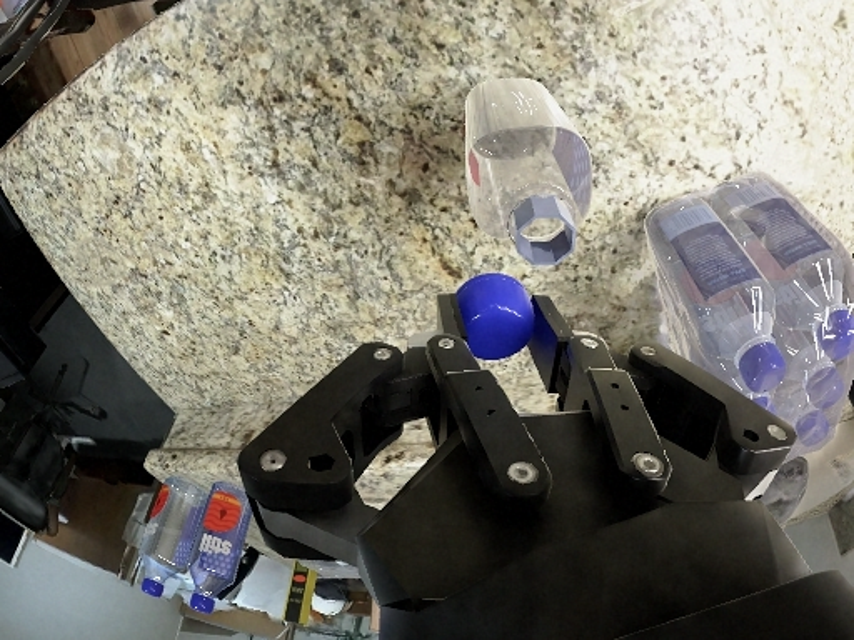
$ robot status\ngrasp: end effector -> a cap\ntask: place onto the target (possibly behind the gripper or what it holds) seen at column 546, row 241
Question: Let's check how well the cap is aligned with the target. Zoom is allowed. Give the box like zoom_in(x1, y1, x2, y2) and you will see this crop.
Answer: zoom_in(370, 110, 620, 360)
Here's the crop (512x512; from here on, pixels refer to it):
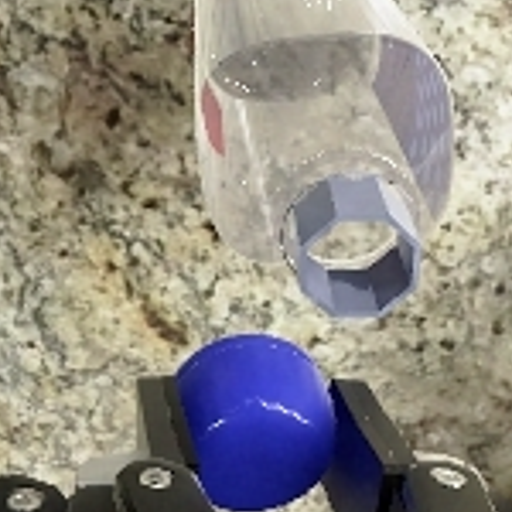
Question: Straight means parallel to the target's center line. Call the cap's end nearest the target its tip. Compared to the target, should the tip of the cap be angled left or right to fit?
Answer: Right.
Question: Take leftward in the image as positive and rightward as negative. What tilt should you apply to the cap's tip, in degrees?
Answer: -6°
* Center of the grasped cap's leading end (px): (243, 393)
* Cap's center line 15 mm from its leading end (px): (255, 445)
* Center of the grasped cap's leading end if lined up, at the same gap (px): (373, 320)
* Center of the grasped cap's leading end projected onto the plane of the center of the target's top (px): (240, 338)
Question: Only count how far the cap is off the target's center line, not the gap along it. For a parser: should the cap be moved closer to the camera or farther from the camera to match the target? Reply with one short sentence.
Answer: It should be moved closer to the camera.
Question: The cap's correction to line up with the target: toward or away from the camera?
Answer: Toward
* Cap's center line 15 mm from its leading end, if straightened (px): (245, 446)
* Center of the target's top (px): (360, 268)
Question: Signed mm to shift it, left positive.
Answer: -26.7 mm
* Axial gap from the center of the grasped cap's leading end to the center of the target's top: 17.9 mm
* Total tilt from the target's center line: 7°
